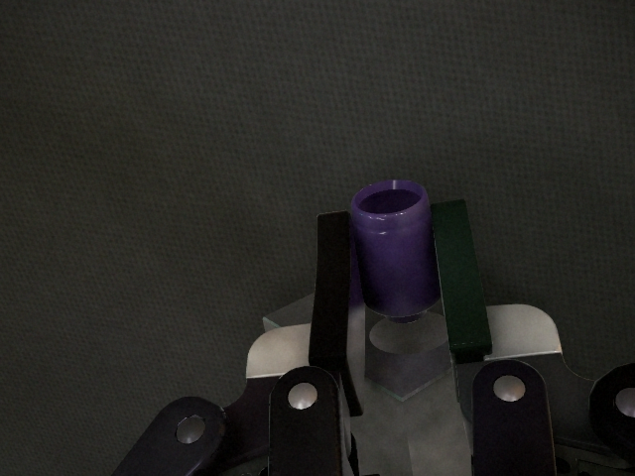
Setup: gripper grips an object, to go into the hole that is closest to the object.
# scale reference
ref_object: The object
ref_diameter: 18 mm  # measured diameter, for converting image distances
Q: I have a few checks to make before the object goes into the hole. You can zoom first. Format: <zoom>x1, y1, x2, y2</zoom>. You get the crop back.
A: <zoom>290, 150, 530, 390</zoom>
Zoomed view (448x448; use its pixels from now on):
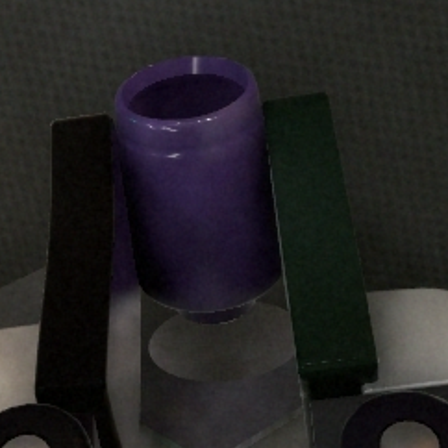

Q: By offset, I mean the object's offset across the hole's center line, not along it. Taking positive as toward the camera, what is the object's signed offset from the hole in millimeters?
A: -2.8 mm

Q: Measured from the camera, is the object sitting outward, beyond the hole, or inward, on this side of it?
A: Outward

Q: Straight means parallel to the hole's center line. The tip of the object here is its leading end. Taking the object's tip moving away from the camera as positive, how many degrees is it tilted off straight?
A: 9°

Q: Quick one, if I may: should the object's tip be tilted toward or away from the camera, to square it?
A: Toward

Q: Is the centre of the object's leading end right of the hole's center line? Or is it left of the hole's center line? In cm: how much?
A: 0.06 cm left
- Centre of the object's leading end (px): (215, 301)
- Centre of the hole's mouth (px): (225, 339)
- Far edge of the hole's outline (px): (220, 301)
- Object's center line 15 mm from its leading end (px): (200, 198)
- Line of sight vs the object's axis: 52°
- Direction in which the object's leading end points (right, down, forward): [0.18, 0.84, 0.51]
